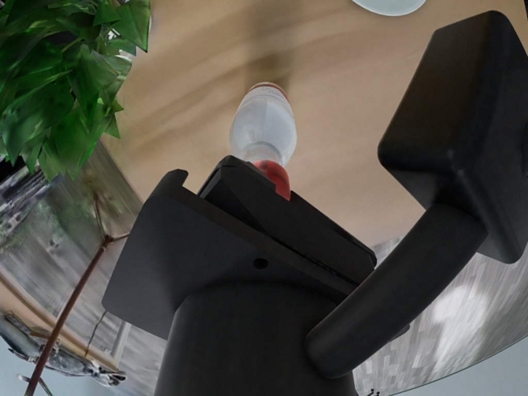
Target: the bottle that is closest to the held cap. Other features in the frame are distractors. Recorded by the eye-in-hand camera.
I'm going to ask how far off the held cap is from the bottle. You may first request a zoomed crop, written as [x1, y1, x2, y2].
[200, 120, 300, 220]
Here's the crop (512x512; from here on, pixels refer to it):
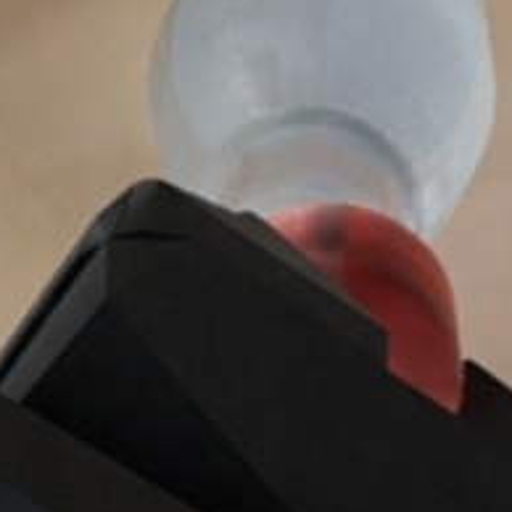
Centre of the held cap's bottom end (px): (330, 321)
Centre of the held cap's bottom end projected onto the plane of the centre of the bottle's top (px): (331, 288)

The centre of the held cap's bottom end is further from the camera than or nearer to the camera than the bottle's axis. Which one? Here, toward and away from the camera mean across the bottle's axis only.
Further

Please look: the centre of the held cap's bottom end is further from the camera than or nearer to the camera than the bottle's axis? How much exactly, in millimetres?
Further, 4 mm
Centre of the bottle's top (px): (304, 263)
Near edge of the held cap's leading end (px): (337, 203)
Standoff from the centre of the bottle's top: 9 mm
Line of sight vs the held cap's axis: 29 degrees

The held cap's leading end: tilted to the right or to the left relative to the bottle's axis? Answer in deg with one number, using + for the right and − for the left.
0
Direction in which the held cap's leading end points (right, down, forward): [0.02, -0.54, 0.84]
